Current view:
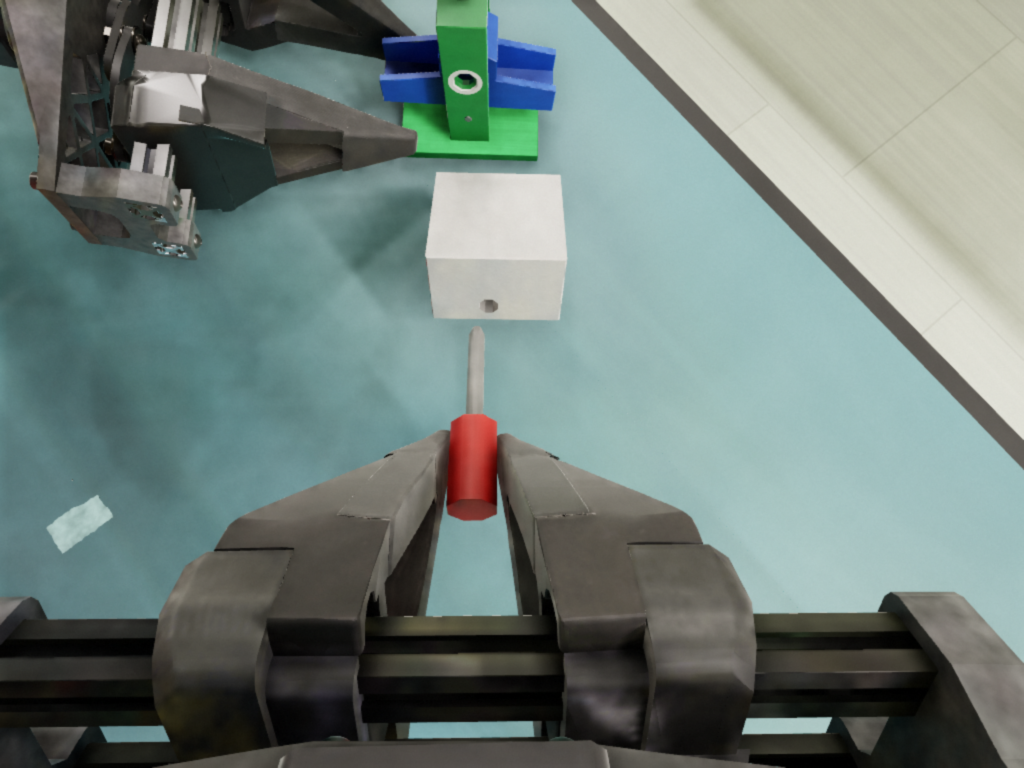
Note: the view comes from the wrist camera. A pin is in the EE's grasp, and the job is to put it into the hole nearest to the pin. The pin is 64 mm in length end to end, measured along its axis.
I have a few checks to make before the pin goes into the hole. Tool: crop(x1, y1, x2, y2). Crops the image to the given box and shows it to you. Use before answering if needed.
crop(420, 220, 600, 400)
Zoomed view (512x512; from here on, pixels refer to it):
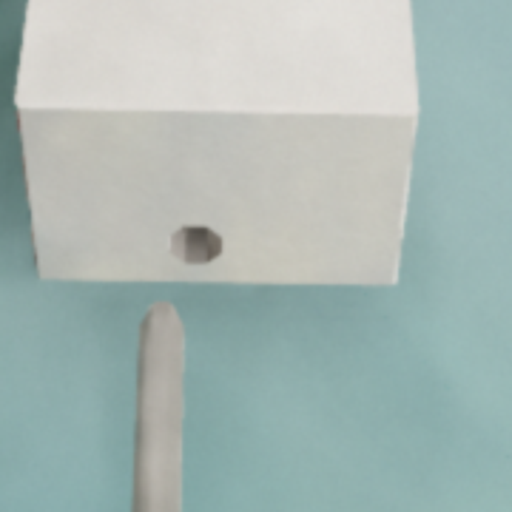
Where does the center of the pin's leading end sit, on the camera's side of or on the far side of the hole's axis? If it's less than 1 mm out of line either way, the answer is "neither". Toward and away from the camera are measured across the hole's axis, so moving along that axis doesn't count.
Camera's side
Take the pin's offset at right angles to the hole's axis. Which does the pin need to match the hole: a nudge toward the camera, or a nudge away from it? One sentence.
It needs a nudge away from the camera.
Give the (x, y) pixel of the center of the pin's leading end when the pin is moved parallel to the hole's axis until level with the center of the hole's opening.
(166, 226)
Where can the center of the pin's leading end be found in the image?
(162, 306)
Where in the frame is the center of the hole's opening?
(195, 245)
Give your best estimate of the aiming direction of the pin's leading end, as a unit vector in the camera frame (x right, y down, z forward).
[-0.02, -0.80, 0.60]
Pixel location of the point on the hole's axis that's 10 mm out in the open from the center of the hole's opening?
(193, 307)
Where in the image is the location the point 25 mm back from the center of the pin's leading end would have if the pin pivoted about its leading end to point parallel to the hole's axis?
(153, 483)
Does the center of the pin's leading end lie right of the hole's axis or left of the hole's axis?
Left
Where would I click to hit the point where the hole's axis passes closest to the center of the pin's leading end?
(192, 324)
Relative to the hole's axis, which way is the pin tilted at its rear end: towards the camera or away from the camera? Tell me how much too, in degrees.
Towards, 1°
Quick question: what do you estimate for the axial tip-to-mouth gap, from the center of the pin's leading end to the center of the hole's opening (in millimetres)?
12.7 mm
